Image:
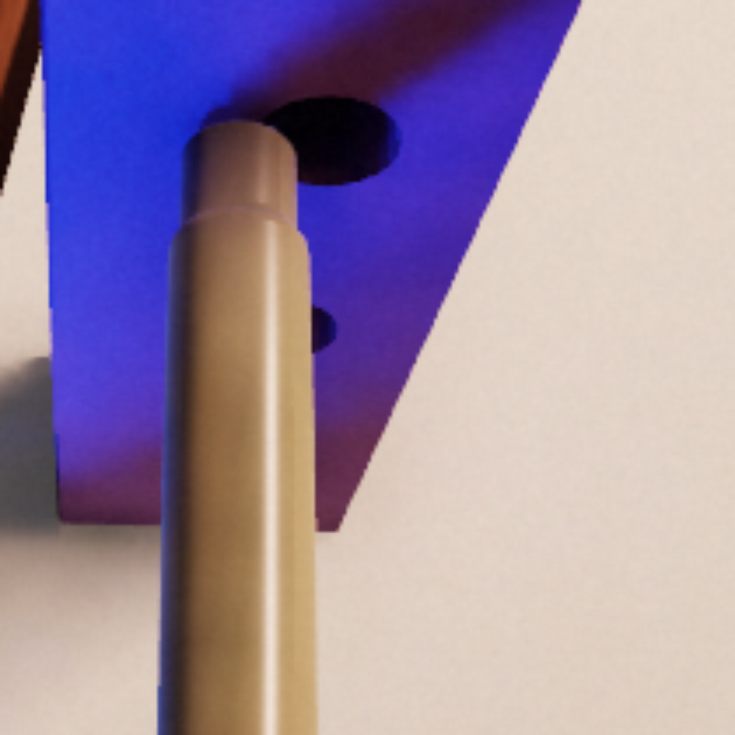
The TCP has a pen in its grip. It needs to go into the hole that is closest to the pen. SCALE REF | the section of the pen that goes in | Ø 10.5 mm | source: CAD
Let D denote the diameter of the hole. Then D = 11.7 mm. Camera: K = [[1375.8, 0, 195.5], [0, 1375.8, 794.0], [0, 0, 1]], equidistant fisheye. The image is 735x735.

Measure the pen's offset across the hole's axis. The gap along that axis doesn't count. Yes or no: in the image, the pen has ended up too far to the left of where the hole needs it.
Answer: Yes
